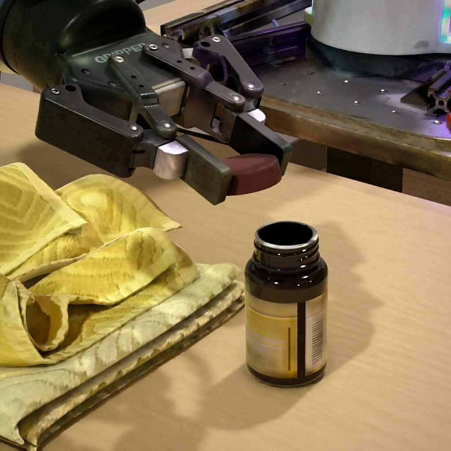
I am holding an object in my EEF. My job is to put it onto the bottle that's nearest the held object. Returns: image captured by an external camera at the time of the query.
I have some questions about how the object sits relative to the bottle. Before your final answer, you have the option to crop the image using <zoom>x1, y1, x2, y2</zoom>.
<zoom>100, 90, 350, 340</zoom>
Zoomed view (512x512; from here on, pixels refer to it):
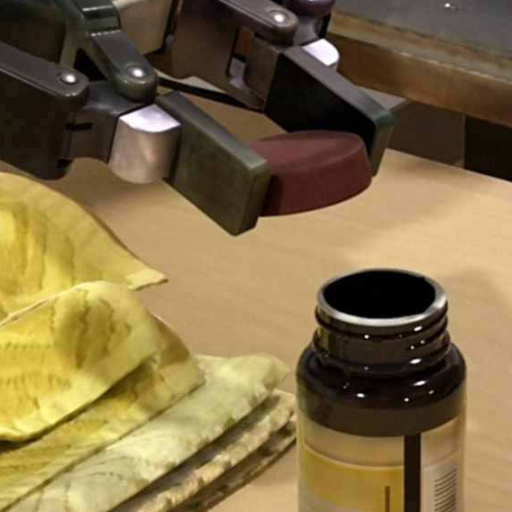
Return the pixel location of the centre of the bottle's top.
(381, 294)
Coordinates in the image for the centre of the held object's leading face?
(293, 191)
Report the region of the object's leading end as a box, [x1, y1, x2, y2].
[214, 167, 372, 217]
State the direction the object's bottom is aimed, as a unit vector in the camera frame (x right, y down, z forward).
[0.16, 0.94, 0.30]
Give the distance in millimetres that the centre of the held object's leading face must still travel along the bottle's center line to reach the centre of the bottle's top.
34.9 mm
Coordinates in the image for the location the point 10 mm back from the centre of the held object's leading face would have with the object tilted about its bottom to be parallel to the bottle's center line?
(292, 156)
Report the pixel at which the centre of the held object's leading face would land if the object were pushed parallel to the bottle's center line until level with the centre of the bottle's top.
(295, 311)
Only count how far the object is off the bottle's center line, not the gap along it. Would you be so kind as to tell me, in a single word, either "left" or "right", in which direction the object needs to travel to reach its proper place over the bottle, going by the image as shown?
right
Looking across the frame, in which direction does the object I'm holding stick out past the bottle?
To the left.
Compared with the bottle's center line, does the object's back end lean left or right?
left
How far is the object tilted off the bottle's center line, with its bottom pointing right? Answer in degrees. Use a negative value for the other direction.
8
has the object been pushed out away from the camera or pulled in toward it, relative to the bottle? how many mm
pulled in toward the camera, 10.0 mm
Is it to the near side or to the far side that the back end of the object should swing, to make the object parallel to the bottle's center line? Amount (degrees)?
7 degrees to the near side
